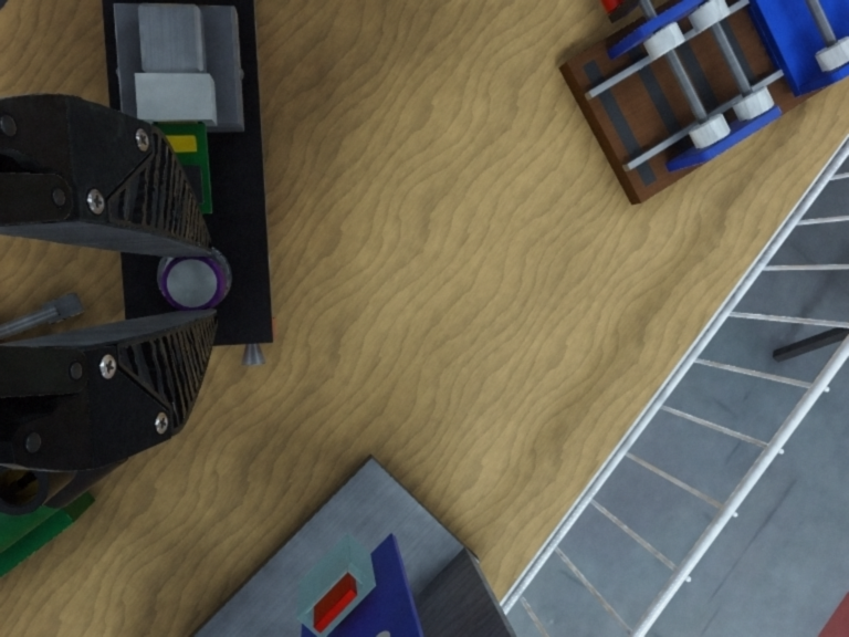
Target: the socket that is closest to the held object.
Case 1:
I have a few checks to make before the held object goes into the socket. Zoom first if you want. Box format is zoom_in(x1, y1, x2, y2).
zoom_in(120, 210, 270, 360)
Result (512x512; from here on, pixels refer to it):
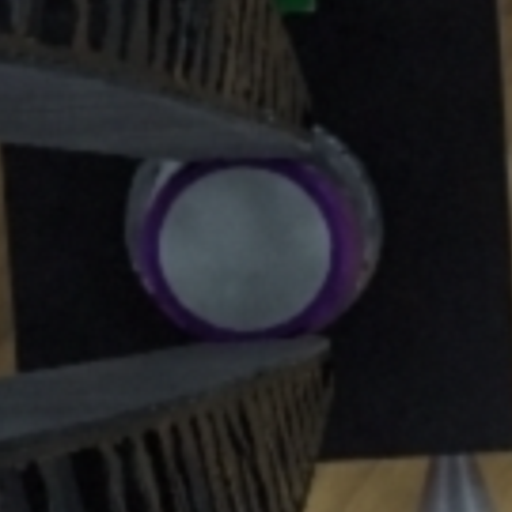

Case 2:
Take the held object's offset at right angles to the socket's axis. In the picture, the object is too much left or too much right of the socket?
Too much right

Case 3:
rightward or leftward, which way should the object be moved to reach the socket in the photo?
leftward

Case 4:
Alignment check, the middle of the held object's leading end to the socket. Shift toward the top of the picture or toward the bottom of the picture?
Up

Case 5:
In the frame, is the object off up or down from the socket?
down

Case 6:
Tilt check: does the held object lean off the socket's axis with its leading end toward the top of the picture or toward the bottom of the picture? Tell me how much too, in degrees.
1° down

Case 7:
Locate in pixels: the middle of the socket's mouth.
(250, 226)

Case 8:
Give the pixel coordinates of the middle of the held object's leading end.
(265, 249)

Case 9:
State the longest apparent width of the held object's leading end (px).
201

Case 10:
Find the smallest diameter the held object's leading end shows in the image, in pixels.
190

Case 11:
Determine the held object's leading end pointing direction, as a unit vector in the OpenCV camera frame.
[-0.16, -0.05, 0.99]

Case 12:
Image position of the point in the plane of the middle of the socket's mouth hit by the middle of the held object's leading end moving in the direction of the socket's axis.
(279, 248)

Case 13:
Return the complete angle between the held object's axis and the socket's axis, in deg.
1

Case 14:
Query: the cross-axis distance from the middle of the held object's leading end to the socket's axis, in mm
3.4
